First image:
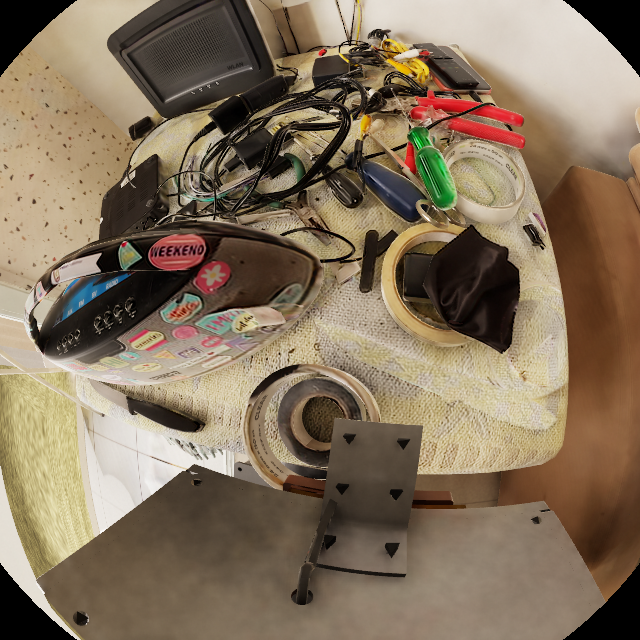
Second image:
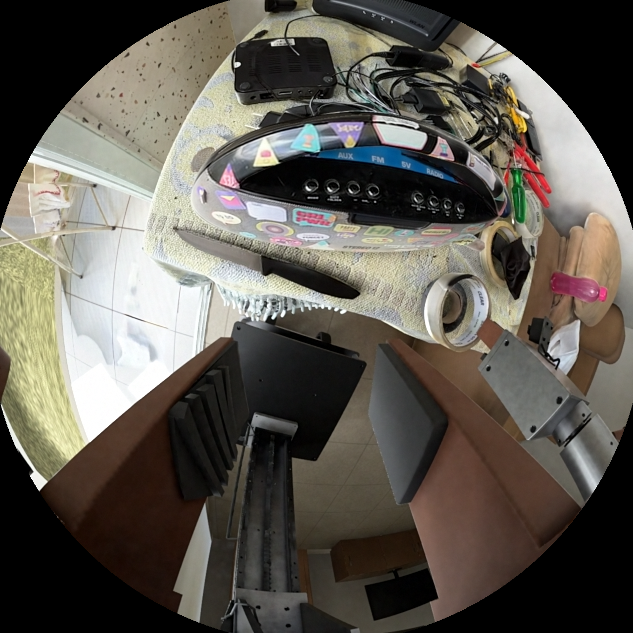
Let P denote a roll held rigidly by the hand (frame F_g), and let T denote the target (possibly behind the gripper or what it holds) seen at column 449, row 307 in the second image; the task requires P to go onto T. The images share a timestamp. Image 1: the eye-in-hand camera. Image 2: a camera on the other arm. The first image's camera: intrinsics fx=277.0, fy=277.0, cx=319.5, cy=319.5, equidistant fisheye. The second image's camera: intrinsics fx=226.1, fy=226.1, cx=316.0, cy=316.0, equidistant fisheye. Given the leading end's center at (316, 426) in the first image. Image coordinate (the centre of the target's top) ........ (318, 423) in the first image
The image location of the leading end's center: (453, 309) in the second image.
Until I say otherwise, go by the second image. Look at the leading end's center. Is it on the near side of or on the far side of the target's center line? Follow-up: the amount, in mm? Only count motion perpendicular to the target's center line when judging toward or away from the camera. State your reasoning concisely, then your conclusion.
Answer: The second image: leading end at (453, 309), target at (449, 307)
The first image: leading end at (316, 426), target at (318, 423)
Let g be the gap along the axis, d the offset away from the second image's camera, and s the offset downward in the second image
s ≈ 0.8 mm
In the second image it looks 5.8 mm out along the axis: 0.66 g + 0.75 d = 5.8
In the first image it looks 2.5 mm out along the axis: 0.29 g - 0.75 d + 0.59 s = 2.5
Solving: g = 8.2 mm, d = 0.5 mm
So: 0.5 mm to the far side
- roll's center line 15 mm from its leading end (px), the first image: (311, 429)
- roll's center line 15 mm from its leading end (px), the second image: (461, 311)
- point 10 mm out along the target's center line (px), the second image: (454, 308)
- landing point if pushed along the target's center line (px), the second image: (449, 307)
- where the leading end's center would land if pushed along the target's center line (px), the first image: (319, 424)
